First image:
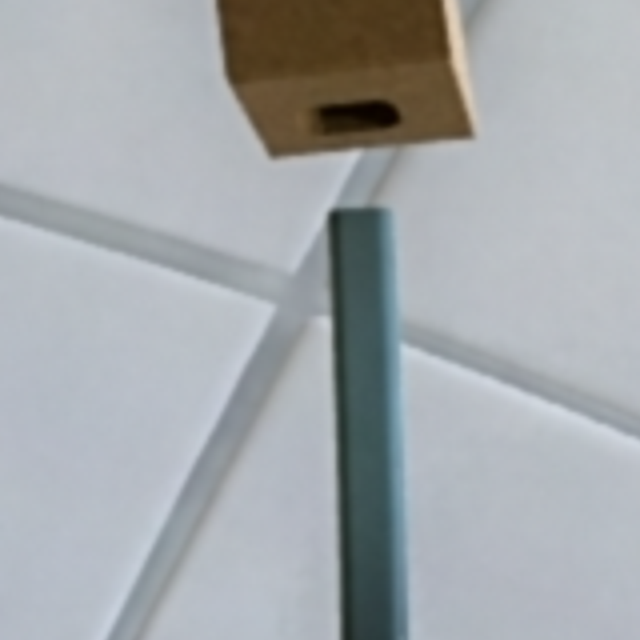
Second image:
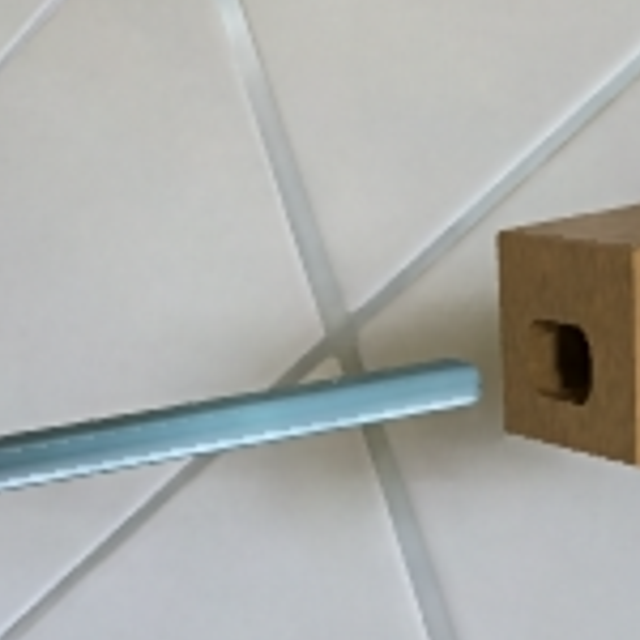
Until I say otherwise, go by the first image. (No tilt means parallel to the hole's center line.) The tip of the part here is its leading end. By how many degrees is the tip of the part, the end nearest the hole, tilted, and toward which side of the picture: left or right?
3.6° to the right
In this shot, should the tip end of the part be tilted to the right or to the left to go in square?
It should be tilted to the left.
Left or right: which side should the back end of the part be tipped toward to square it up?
Right
